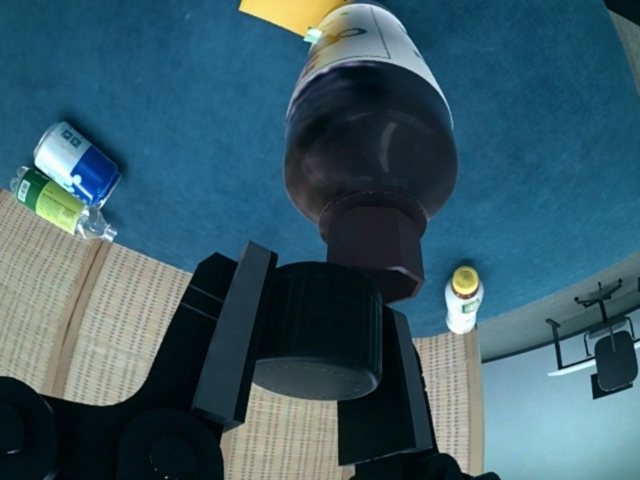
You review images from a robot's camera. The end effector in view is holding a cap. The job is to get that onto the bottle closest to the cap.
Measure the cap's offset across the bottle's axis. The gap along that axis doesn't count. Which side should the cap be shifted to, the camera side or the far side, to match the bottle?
The far side, 1.2 mm.
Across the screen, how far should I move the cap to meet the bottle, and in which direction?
13.1 mm to the right
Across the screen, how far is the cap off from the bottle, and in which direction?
13.1 mm to the left
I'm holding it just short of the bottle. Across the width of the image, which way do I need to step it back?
To the right.
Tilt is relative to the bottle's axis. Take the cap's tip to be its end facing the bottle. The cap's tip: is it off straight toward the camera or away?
Away, by 12°.
